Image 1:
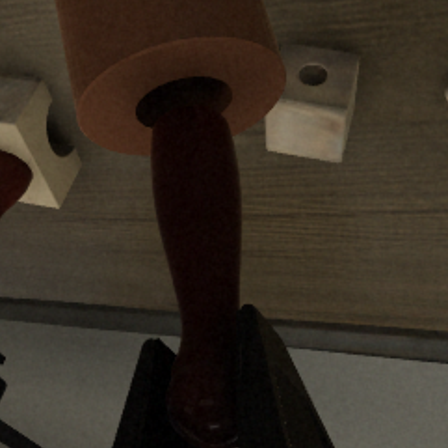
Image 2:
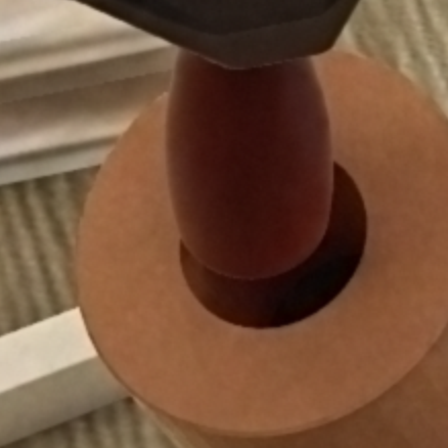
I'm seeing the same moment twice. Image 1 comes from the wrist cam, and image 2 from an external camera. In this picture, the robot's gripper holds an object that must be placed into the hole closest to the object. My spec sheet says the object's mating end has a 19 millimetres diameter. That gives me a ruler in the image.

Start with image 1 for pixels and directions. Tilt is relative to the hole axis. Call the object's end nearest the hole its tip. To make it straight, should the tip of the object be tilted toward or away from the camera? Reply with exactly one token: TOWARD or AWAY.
TOWARD
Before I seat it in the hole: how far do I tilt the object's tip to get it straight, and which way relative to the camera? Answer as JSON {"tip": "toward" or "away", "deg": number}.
{"tip": "toward", "deg": 16}
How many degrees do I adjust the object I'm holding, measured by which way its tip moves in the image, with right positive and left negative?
-6°
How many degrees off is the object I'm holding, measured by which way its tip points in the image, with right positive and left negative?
6°
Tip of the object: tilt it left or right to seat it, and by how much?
Left by 6°
